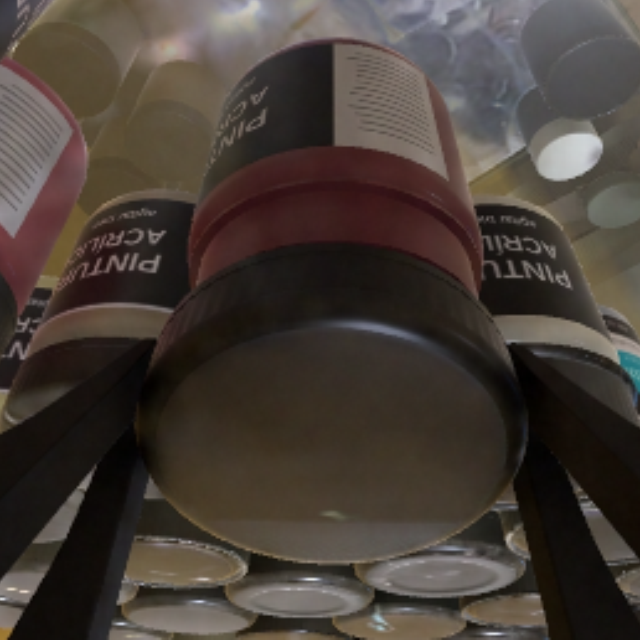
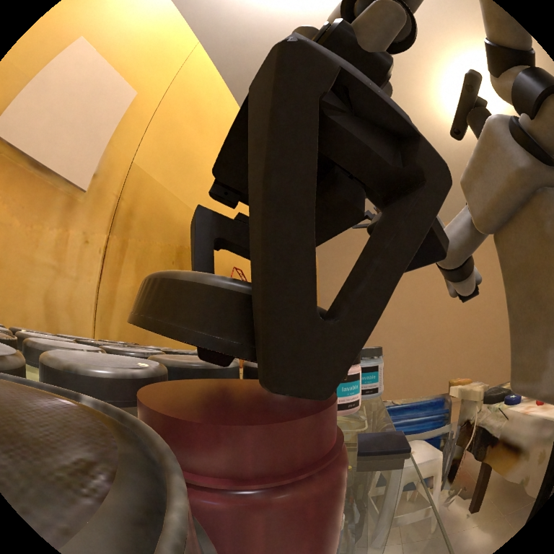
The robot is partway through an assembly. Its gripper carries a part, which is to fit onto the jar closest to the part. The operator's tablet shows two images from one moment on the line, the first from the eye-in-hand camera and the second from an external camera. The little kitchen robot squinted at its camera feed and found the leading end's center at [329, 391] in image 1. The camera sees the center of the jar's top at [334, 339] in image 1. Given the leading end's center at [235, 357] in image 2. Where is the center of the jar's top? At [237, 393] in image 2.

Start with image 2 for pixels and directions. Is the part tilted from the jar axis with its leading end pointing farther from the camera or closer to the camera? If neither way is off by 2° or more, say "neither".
closer

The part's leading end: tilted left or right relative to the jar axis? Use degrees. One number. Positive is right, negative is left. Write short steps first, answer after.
Leading end at [235, 357]
10 mm back along its center line: [242, 327]
If it were straight, that would be at [235, 326]
The difference has a component of 7.3 px right
At about 3.12 px/mm, that's 7.3 / 3.12 = 2.3 mm
Its back end leans asin(2.3 / 10) = 13° that way, so its leading end points left
So: -13
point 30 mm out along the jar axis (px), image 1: [335, 490]
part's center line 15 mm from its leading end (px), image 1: [330, 459]
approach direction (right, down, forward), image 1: [0.02, -0.68, 0.74]
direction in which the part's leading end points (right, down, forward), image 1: [0.02, -0.47, 0.88]
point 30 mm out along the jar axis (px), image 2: [238, 299]
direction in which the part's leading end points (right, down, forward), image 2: [-0.22, 0.91, -0.36]
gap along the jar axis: 11.6 mm
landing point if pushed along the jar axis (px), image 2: [235, 392]
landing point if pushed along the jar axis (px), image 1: [330, 340]

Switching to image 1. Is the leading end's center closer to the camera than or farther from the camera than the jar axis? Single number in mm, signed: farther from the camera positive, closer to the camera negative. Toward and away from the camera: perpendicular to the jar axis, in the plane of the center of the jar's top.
0.3

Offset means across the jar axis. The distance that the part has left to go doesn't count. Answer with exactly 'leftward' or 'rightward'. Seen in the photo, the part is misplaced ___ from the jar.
leftward
